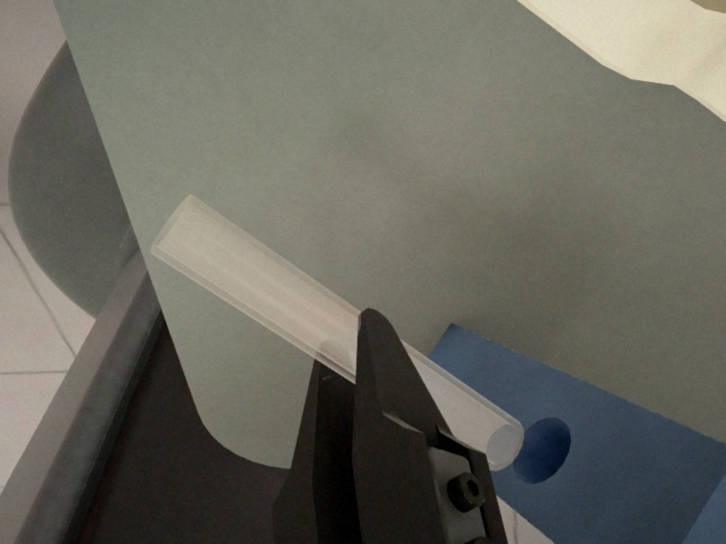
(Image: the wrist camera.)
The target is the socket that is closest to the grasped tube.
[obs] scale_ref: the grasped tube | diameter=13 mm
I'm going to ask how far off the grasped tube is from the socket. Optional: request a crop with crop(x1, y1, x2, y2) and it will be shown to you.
crop(410, 304, 650, 544)
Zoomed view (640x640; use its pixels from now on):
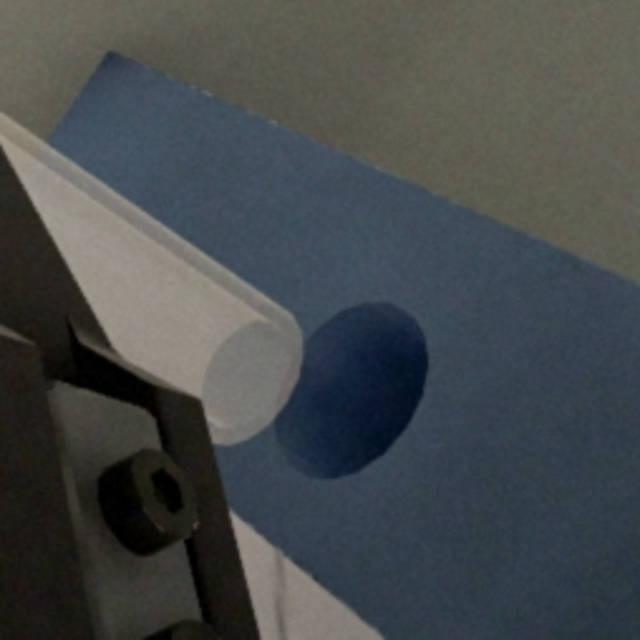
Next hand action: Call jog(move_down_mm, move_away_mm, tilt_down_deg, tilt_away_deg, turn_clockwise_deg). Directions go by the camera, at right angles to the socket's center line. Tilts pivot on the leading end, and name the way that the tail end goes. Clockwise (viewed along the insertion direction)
jog(-4.2, 5.9, -1, 0, 0)
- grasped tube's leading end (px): x=244, y=373
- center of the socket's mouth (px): x=348, y=388
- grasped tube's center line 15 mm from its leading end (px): x=120, y=290
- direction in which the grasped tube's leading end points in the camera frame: [0.76, 0.55, 0.36]
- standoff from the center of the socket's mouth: 15 mm
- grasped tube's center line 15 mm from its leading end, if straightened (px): x=121, y=287
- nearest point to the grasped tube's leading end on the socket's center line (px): x=237, y=308
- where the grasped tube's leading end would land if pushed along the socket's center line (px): x=360, y=454
